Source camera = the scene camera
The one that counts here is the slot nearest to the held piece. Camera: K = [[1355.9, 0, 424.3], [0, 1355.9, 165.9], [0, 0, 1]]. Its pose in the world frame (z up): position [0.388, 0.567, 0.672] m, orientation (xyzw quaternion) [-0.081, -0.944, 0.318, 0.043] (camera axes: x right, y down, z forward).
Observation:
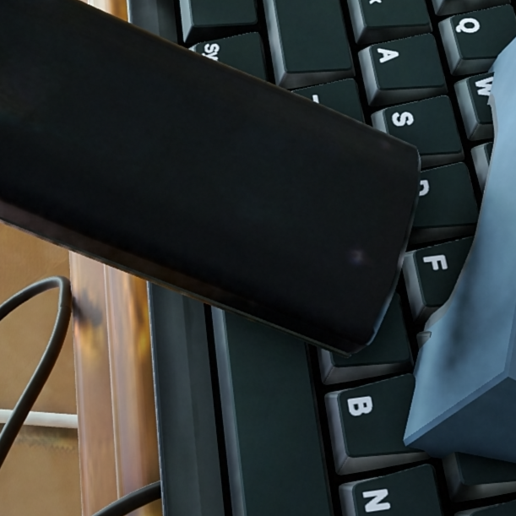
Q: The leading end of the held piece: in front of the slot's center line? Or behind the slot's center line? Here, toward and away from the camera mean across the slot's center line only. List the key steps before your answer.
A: Leading end at (401, 243), slot at (464, 196)
Gap along the axis ≈ 12.6 mm
Pushed straight in, it lands at (456, 269)
Its miss has a component of 25.7 px toward the viewer
Scale that way ≈ 1.6 px/mm
Offset = 25.7 / 1.6 = 16.1 mm
Answer: in front

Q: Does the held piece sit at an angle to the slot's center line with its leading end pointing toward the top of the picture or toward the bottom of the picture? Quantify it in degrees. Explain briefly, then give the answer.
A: Leading end at (401, 243)
50 mm back along its center line: (164, 137)
If it were straight, that would be at (168, 129)
The difference has a component of 9.6 px toward the bottom of the picture
At about 5.41 px/mm, that's 9.6 / 5.41 = 1.8 mm
Its tail end leans asin(1.8 / 50) = 2° that way, so its leading end points toward the top of the picture
Answer: 2° up

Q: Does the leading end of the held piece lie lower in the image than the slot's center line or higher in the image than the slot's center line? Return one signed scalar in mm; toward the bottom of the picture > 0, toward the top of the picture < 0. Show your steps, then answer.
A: Leading end at (401, 243), slot at (464, 196)
Gap along the axis ≈ 12.6 mm
Pushed straight in, it lands at (456, 269)
Its miss has a component of 68.8 px toward the bottom of the picture
Scale that way ≈ 4.92 px/mm
Offset = 68.8 / 4.92 = 14.0 mm
Answer: 14.0

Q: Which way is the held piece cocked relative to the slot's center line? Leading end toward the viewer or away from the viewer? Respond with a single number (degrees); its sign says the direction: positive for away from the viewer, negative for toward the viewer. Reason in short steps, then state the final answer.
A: If it were straight, the held piece would be seen about 73° from end-on
It's seen about 75° from end-on
Its tail end leans 75 - 73 = 2° away from the viewer, so its leading end points toward the viewer
Answer: -2

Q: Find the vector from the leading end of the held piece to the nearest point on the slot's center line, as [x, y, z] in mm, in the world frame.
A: [-5.8, -20.1, -4.0]

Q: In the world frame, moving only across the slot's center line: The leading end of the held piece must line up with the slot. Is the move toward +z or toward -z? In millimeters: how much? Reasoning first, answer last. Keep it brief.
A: Move toward the bottom of the picture ≈ -14.0 mm, along [0.55, 0.64, -0.53]
Move away from the viewer ≈ 16.1 mm, along [0.12, -0.69, -0.71]
z: -14.0 × -0.53 + 16.1 × -0.71 = -4.0 mm
Answer: 4.0 mm -z

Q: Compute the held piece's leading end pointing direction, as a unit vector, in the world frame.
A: [-0.85, 0.33, -0.42]

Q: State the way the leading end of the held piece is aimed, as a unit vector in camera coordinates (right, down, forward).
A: [0.88, 0.41, 0.25]
